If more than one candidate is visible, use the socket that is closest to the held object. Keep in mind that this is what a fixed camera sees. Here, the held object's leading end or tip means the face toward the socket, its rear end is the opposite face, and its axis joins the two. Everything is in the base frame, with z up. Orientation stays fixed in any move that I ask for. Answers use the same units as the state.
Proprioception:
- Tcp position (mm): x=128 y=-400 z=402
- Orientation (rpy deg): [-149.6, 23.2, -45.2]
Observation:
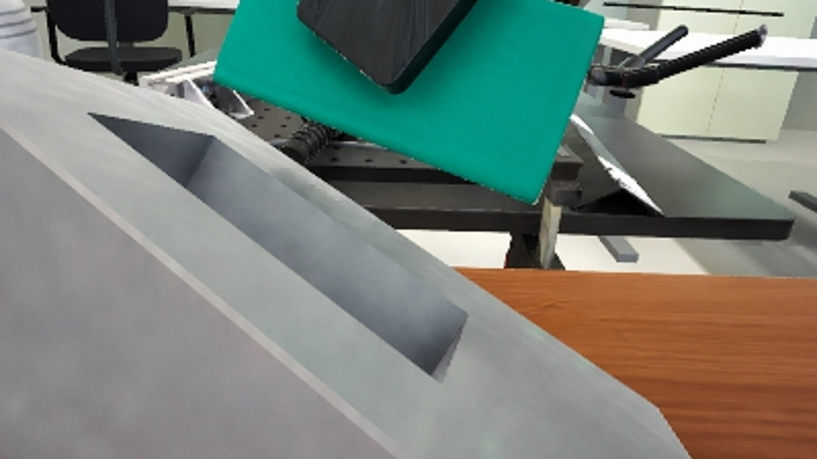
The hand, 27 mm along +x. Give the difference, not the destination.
x=27 y=0 z=0
